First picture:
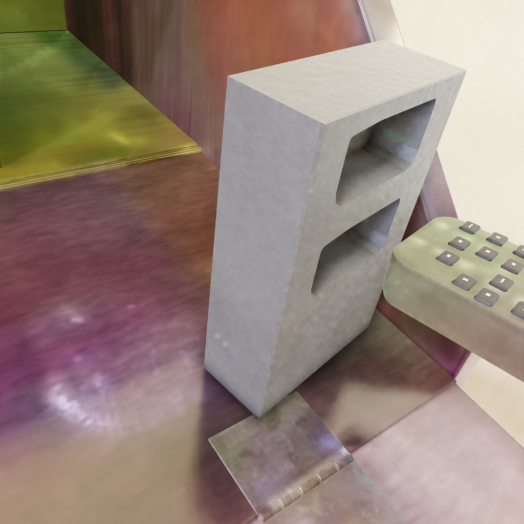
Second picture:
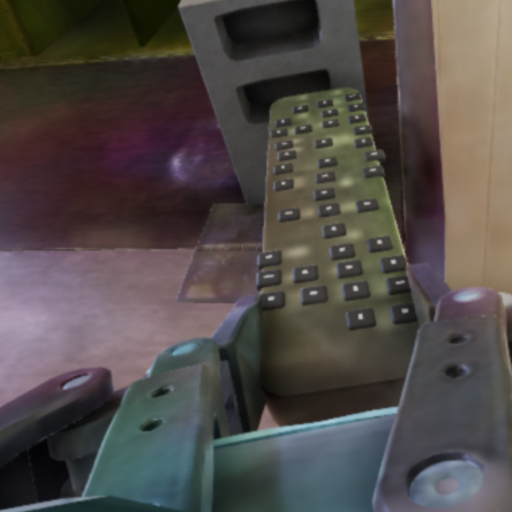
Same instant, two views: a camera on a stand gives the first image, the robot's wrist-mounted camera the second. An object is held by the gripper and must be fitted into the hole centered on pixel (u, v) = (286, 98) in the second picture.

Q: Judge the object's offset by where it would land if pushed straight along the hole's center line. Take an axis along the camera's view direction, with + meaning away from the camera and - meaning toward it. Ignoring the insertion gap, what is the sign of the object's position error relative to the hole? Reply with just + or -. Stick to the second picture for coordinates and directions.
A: -
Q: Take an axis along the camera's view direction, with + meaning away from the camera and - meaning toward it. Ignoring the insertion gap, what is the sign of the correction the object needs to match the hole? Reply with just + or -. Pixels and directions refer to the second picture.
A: +
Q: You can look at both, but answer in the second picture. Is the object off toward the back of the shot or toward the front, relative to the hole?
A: Toward the front
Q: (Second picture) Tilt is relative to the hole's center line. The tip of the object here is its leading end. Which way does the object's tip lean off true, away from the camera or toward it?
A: Away
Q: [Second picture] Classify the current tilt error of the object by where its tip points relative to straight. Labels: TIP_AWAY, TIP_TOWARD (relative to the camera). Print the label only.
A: TIP_AWAY
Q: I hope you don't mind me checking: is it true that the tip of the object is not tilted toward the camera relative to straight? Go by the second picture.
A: Yes
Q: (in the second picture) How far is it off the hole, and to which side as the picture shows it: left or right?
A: 14.4 mm to the right
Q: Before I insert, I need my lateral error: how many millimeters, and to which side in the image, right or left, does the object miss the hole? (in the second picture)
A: 14.4 mm, right
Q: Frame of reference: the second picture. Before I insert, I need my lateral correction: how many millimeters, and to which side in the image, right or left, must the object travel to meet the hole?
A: 14.4 mm, left
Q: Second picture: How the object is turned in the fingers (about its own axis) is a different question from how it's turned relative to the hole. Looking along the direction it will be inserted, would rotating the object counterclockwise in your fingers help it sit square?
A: Yes
